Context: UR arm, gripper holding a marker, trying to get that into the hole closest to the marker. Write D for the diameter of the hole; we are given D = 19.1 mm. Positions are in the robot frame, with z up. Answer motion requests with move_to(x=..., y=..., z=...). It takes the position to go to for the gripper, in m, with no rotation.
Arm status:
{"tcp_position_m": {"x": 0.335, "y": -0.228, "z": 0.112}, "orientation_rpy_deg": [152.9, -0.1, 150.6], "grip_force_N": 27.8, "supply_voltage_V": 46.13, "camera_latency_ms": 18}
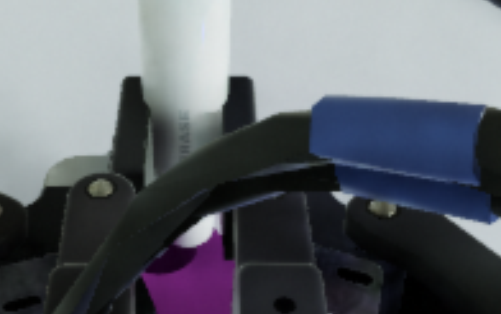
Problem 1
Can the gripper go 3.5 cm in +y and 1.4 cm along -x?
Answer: move_to(x=0.321, y=-0.193, z=0.112)
